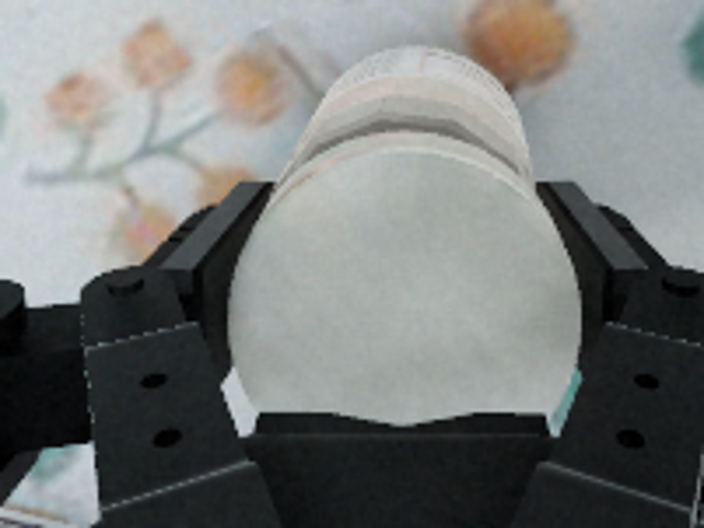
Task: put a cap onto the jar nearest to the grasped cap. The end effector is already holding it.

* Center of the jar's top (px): (402, 245)
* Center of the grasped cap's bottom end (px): (405, 291)
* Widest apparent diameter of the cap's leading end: 326 px
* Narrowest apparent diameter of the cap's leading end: 313 px
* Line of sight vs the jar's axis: 28 degrees
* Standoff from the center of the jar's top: 4.2 mm
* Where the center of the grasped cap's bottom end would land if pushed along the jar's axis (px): (407, 278)
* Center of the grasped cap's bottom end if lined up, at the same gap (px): (400, 257)
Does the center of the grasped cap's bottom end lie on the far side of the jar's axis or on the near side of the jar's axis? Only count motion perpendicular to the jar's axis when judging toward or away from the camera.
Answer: Far side
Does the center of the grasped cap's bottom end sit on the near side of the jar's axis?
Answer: No
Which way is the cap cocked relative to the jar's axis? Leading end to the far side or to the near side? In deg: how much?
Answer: 8 degrees to the far side
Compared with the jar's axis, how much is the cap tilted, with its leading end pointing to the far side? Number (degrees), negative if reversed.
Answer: 8
